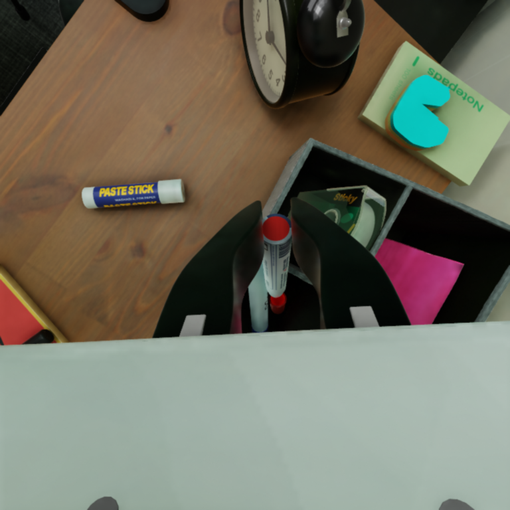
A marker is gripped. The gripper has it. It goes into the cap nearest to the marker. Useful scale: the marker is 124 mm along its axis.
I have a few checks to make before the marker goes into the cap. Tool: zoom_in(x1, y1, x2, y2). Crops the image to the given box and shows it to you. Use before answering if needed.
zoom_in(230, 240, 330, 340)
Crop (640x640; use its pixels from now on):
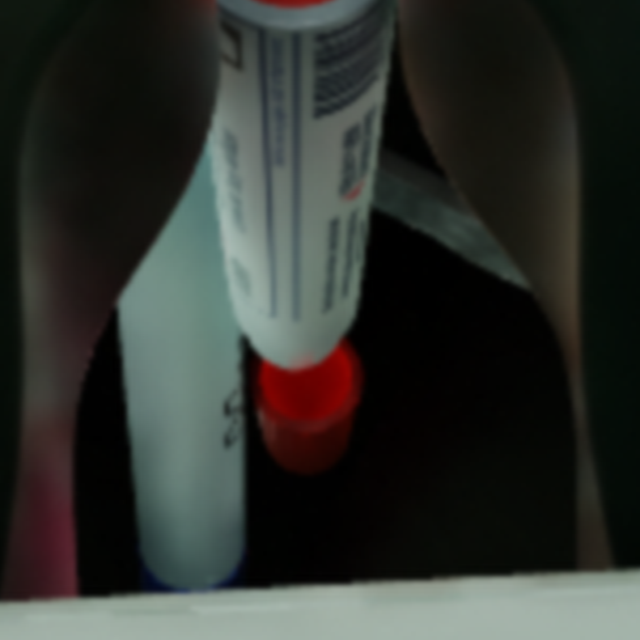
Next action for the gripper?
It's lined up and straight, so guide it straight in.
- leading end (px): x=294, y=359
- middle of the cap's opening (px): x=305, y=376
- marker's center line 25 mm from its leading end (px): x=294, y=305
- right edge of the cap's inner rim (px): x=351, y=375
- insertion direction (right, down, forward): [0.07, 0.38, 0.92]
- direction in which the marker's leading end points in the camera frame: [0.06, 0.38, 0.92]
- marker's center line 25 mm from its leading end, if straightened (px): x=292, y=306
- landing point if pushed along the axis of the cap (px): x=294, y=373
